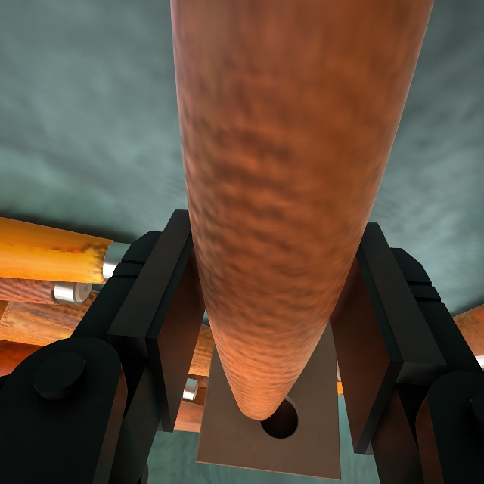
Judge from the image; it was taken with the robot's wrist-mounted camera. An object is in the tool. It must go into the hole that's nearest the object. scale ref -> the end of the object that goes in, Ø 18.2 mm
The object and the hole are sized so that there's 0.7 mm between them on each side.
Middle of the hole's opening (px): (279, 415)
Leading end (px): (257, 402)
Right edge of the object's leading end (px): (274, 402)
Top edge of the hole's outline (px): (278, 393)
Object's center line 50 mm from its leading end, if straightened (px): (256, 380)
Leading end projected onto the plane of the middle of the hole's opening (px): (257, 403)

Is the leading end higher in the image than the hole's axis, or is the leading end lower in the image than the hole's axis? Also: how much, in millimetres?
Higher, 5.3 mm

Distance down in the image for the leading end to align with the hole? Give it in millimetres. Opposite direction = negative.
5.3

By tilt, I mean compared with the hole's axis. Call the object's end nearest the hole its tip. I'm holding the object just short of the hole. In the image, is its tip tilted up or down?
Down

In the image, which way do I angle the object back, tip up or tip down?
Tip up

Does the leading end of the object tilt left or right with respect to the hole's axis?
Left

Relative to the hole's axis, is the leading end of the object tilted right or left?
Left

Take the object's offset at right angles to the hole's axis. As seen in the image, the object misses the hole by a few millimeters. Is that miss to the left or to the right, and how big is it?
To the left, 10.6 mm
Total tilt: 4.1 deg
